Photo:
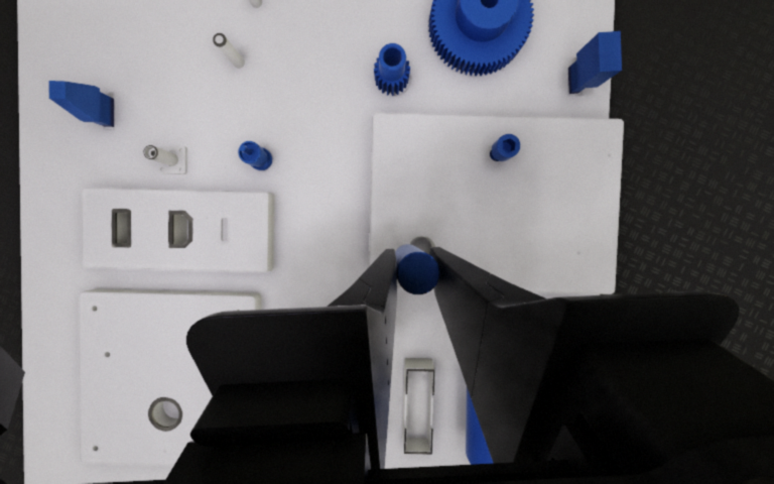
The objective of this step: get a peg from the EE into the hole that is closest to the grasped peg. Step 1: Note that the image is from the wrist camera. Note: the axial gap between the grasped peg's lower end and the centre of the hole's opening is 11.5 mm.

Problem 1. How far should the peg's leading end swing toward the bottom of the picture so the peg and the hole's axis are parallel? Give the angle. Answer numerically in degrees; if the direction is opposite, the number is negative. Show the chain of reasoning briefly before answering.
Leading end at (407, 258)
30 mm back along its center line: (413, 266)
If it were straight, that would be at (413, 264)
The difference has a component of 1.4 px toward the bottom of the picture
At about 2.26 px/mm, that's 1.4 / 2.26 = 0.6 mm
Its rear end leans asin(0.6 / 30) = 1° that way, so its leading end points toward the top of the picture
=> +1
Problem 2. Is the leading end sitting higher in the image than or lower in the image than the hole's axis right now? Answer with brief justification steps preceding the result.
Leading end at (407, 258), hole at (422, 250)
Gap along the axis ≈ 11.5 mm
Pushed straight in, it lands at (406, 256)
Its miss has a component of 6.5 px toward the bottom of the picture
Scale that way ≈ 1.65 px/mm
Offset = 6.5 / 1.65 = 3.9 mm
=> lower
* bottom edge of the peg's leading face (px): (407, 272)
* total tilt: 1°
